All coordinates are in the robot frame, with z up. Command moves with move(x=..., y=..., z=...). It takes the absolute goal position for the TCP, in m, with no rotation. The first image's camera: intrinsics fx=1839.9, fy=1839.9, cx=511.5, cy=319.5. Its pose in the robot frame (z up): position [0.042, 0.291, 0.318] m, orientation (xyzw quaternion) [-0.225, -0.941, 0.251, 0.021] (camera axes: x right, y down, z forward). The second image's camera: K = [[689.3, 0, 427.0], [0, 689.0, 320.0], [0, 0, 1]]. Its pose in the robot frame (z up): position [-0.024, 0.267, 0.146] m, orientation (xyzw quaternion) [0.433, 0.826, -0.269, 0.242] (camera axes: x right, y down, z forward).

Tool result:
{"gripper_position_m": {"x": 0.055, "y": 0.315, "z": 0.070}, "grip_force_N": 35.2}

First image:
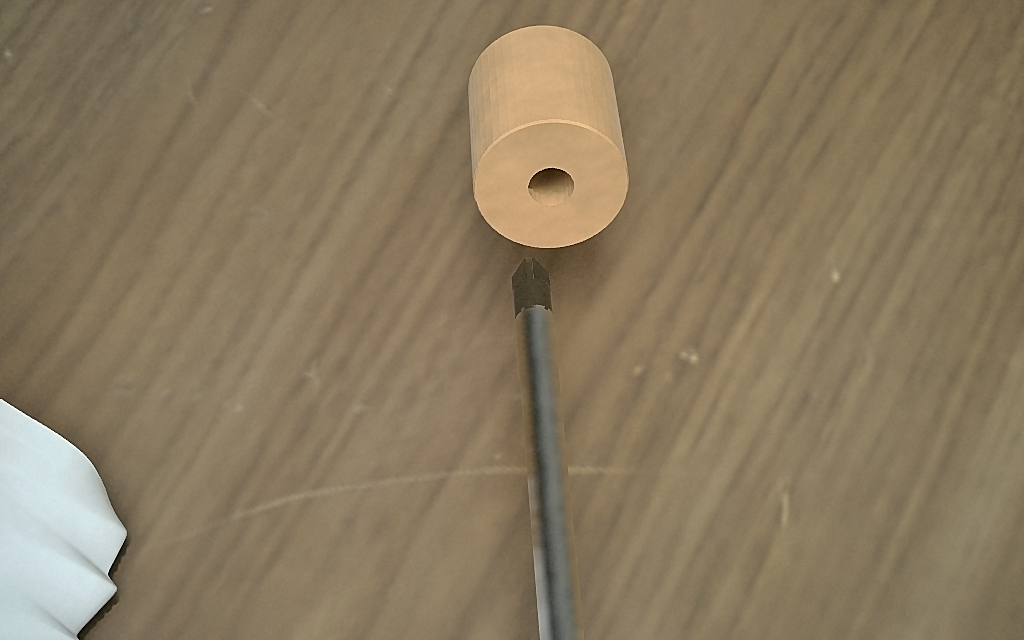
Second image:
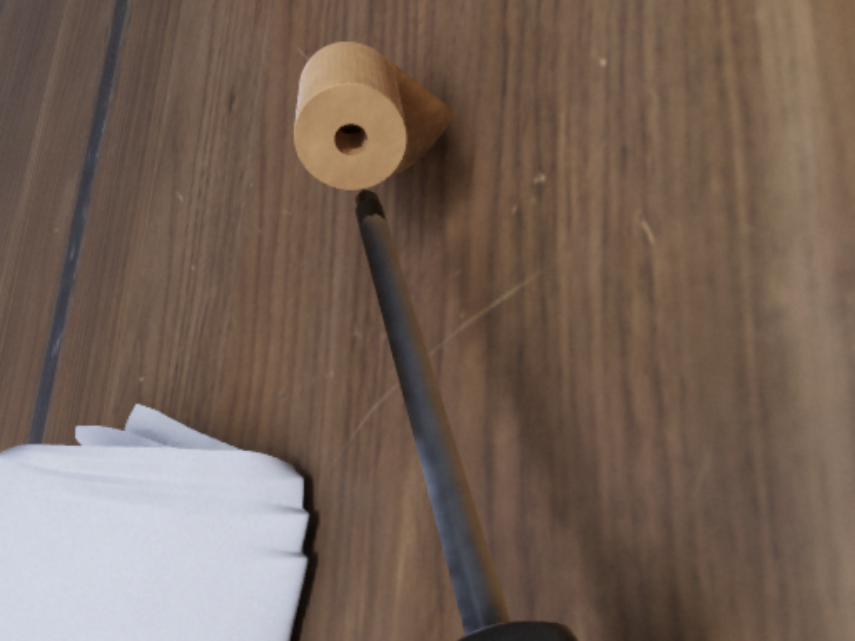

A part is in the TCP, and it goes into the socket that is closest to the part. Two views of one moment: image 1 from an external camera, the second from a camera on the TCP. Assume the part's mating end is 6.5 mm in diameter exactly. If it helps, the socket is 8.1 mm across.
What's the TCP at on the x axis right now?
0.055
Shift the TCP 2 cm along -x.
move(x=0.035, y=0.315, z=0.070)
